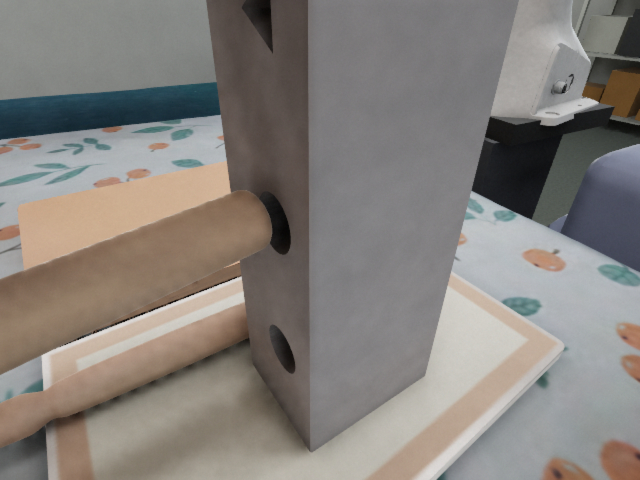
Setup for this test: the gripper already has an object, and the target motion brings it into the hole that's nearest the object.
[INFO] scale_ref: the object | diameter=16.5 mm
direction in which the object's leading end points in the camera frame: [0.77, -0.39, 0.50]
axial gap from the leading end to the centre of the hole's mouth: 1.7 mm

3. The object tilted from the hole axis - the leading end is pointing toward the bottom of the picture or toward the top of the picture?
up

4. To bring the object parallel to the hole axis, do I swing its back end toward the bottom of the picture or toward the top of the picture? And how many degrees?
6° up
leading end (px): [263, 214]
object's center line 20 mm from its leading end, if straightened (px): [189, 236]
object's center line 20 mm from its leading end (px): [192, 244]
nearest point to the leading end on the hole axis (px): [268, 225]
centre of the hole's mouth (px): [273, 223]
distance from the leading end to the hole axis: 3.2 mm
